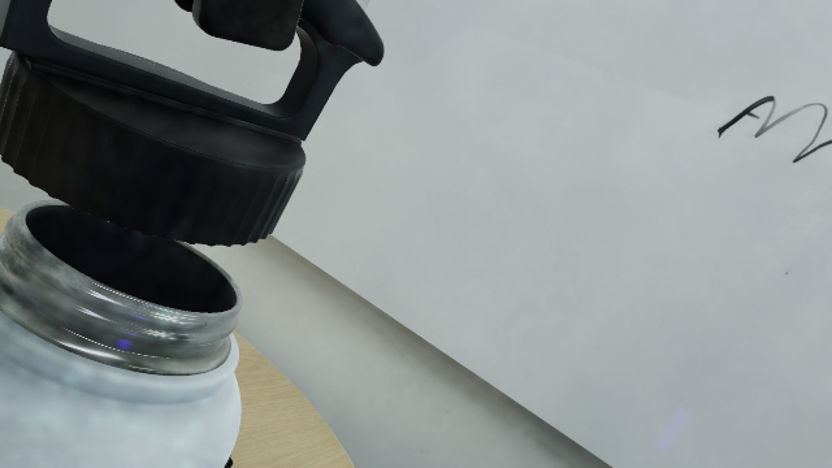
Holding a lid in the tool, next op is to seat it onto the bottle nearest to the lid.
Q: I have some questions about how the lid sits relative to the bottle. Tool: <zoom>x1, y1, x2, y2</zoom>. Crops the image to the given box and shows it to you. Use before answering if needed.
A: <zoom>0, 0, 410, 410</zoom>
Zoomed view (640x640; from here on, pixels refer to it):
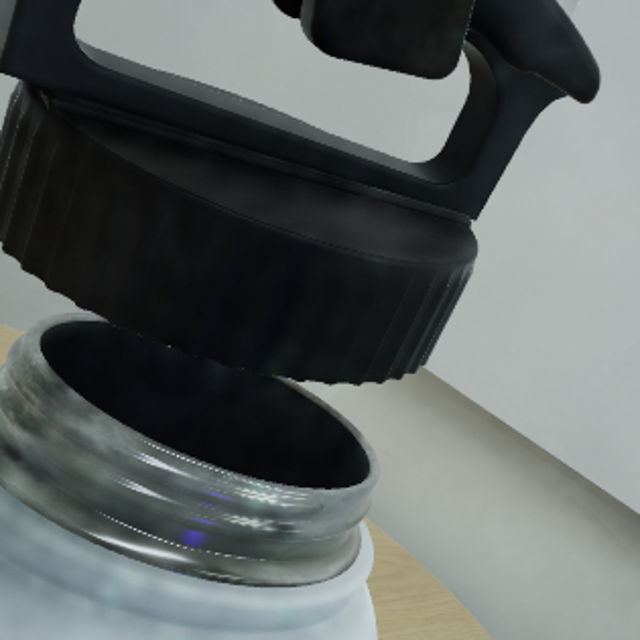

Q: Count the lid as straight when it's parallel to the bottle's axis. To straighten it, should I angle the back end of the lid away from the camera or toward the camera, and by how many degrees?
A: Away from the camera, 9.4 degrees

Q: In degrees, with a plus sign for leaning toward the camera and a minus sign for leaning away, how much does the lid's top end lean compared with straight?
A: +9.4°

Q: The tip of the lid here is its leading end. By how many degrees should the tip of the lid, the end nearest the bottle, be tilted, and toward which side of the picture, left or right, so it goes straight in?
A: 5.8° to the left

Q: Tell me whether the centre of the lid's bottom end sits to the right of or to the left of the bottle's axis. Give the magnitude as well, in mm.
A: left, 7.5 mm

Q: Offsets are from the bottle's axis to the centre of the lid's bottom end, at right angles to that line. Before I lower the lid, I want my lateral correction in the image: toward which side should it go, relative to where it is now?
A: The right.

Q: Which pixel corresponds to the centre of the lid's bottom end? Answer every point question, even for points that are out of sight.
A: (231, 275)

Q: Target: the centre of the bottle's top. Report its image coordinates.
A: (222, 398)

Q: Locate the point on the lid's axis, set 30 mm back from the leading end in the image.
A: (296, 103)

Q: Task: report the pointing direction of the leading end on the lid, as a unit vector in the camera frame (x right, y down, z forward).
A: [-0.46, 0.84, 0.28]

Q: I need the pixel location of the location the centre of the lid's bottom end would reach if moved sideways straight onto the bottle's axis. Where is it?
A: (276, 298)

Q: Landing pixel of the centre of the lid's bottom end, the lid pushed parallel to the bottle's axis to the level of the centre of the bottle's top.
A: (178, 376)

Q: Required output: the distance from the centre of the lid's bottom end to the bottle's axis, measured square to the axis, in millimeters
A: 7.7 mm
